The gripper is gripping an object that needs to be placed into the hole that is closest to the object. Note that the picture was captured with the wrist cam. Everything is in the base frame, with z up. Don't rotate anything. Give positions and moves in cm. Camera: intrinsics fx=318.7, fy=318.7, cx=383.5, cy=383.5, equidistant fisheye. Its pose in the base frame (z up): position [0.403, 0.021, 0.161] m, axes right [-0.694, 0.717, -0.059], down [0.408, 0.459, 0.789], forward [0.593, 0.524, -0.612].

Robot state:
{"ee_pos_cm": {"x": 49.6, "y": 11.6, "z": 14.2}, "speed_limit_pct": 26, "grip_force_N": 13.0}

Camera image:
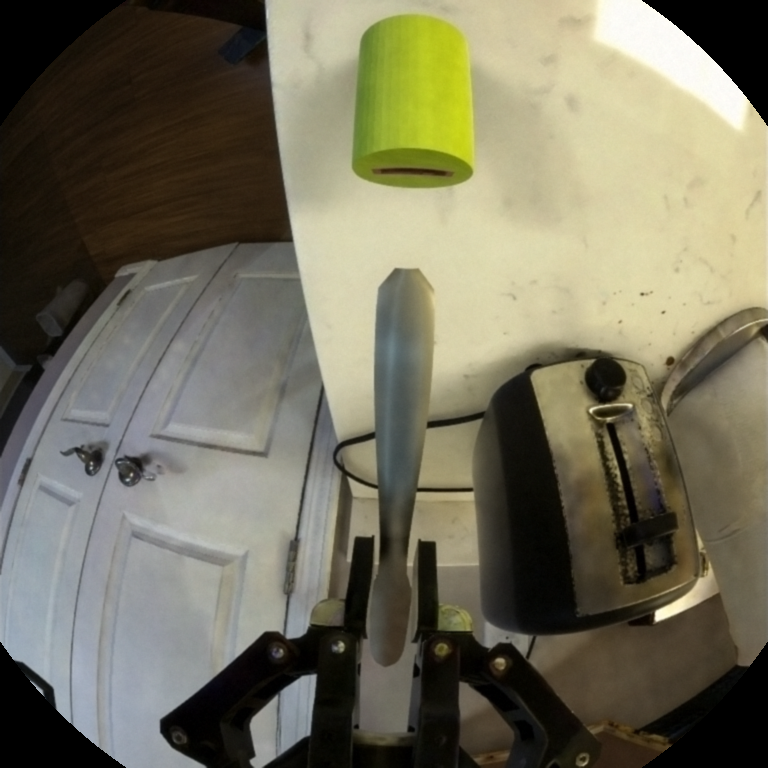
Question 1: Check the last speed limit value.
26%

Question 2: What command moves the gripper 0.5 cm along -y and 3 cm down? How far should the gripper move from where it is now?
{"x": 0.0, "y": -0.5, "z": -3.0}

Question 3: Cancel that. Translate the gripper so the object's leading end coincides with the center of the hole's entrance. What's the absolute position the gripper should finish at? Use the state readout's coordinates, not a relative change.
{"x": 47.8, "y": 9.9, "z": 12.8}
